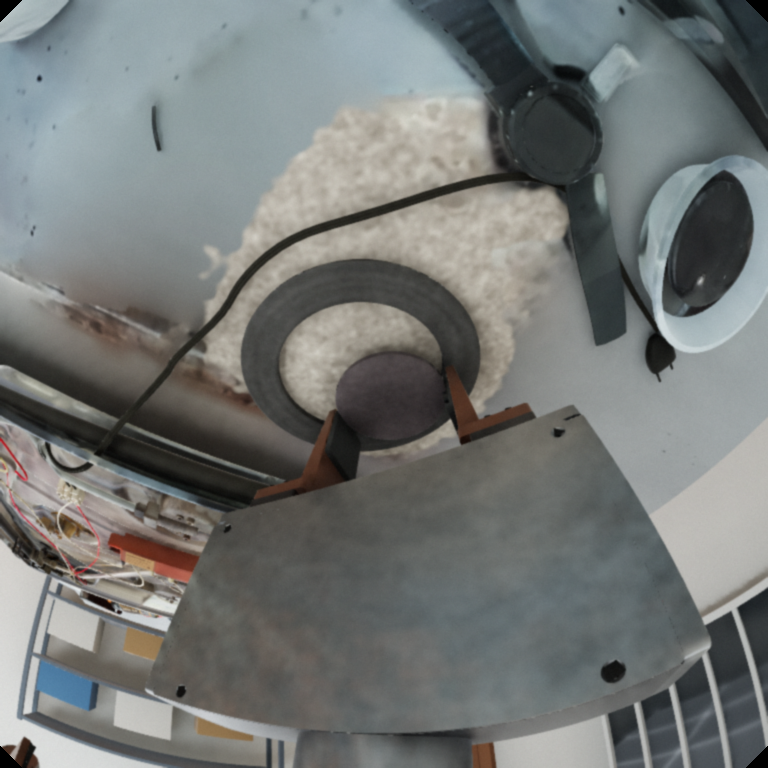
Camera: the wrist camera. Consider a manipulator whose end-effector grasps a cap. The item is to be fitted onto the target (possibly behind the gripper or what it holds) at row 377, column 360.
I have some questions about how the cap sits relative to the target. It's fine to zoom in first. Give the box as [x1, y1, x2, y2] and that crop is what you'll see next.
[120, 170, 580, 630]
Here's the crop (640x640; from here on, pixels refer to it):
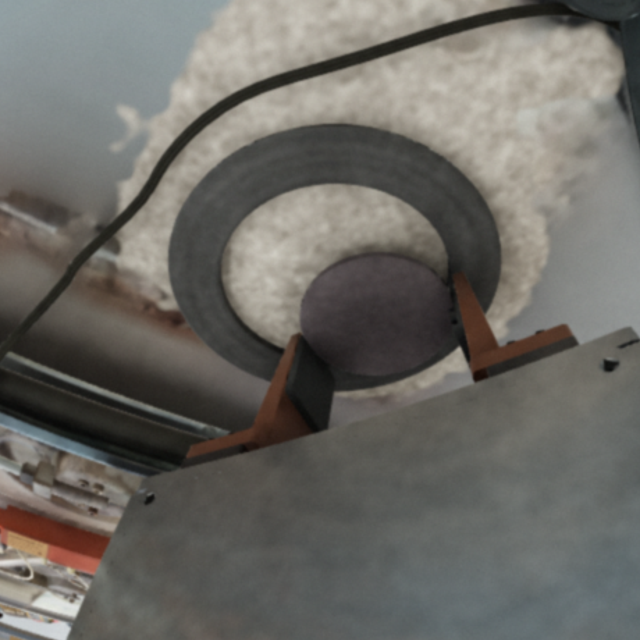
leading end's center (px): (377, 314)
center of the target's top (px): (335, 289)
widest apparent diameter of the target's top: 329 px
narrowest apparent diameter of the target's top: 260 px
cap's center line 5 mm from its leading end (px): (377, 323)
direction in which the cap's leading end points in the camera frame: [-0.03, -0.61, 0.79]
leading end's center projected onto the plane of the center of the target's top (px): (376, 308)
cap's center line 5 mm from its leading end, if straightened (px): (378, 324)
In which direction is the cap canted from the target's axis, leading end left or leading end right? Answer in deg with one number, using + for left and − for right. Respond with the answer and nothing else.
-2
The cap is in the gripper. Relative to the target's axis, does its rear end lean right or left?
left
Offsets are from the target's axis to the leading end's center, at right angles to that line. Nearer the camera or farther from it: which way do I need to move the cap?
Nearer the camera.
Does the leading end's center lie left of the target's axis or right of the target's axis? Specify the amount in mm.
right, 15.0 mm
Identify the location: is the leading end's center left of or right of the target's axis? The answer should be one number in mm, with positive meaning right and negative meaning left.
15.0
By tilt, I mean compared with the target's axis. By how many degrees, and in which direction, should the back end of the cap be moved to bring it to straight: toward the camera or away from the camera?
3°, away from the camera
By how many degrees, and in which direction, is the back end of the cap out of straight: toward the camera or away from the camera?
3°, toward the camera
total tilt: 4 deg
